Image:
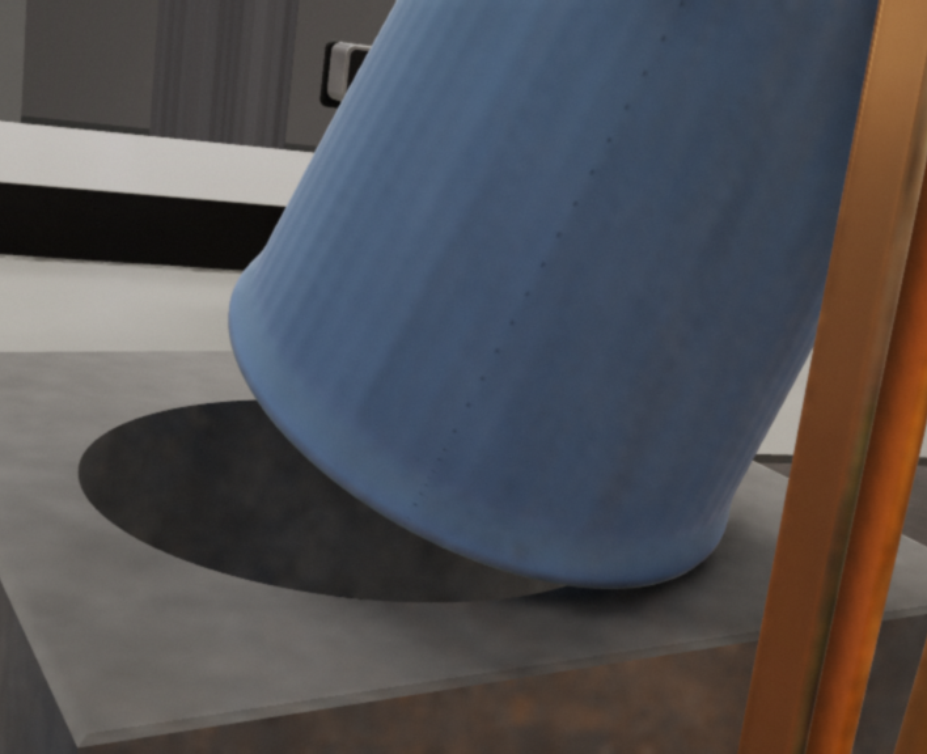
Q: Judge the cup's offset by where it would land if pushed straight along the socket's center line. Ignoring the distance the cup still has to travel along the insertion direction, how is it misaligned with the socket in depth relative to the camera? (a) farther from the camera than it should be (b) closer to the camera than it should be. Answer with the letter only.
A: a

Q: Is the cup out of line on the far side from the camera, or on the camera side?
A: On the far side from the camera, 2.2 mm.

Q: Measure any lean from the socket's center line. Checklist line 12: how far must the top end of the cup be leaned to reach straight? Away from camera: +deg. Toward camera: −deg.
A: 16°

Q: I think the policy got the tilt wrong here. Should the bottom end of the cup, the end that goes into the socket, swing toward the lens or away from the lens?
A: toward

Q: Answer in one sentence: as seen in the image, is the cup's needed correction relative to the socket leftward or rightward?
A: Its needed correction is leftward.

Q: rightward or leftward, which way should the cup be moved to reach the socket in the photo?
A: leftward

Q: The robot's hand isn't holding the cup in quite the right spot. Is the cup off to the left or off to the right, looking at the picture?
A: It's off to the right.

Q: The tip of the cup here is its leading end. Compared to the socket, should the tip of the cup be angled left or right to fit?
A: Right.

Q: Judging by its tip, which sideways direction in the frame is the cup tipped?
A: Left

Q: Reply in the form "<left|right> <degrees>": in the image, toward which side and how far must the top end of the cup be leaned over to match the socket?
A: left 16
